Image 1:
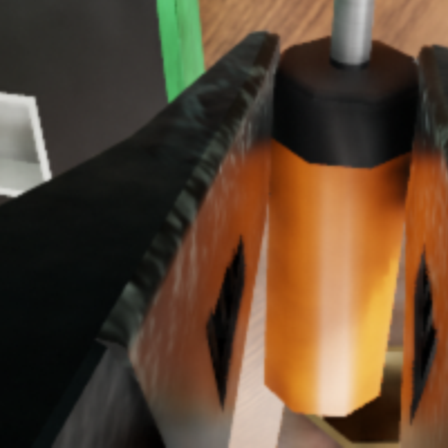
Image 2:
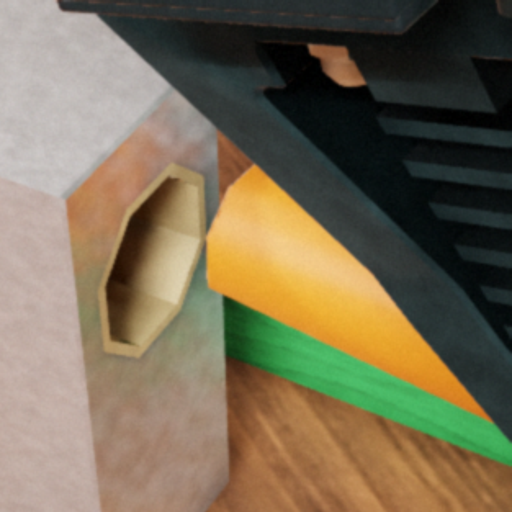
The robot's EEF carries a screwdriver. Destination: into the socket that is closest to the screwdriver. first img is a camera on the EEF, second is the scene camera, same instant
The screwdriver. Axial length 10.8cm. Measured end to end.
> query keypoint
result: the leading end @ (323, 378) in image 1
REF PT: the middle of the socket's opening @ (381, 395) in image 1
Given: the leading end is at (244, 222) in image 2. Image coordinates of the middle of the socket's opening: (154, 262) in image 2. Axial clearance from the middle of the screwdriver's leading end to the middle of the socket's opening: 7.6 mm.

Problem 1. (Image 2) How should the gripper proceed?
Tilt the screwdriver's rear end 5 degrees up in the image and 3 degrees away from the camera, pivoting on its leading end. Move the screwdriver 8.4 mm down in the image and 4.7 mm toward the camera. Then guide it straight in.
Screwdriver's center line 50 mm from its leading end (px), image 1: (344, 130)
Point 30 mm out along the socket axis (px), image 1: (380, 275)
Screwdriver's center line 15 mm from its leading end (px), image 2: (347, 268)
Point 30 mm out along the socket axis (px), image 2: (373, 342)
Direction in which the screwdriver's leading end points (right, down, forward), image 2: [-0.75, -0.39, 0.54]
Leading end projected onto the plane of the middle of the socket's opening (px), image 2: (192, 204)
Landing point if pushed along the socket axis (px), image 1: (325, 405)
